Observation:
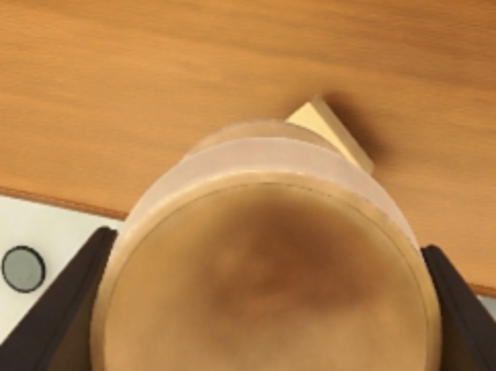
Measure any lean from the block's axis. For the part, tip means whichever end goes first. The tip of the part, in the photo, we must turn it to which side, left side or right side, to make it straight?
right
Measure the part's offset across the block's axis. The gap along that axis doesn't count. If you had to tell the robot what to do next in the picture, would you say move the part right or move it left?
I'd say move it left.
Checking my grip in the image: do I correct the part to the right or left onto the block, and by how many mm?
Left, 10.2 mm
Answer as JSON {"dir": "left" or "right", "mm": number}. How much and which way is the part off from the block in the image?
{"dir": "right", "mm": 10.2}
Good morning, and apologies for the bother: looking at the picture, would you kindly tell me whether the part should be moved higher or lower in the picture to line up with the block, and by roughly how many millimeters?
Lower, by 9.5 mm
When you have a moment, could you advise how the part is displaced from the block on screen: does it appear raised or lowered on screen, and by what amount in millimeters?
Raised, 9.5 mm
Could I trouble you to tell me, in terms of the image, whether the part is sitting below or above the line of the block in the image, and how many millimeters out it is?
Above, 9.5 mm
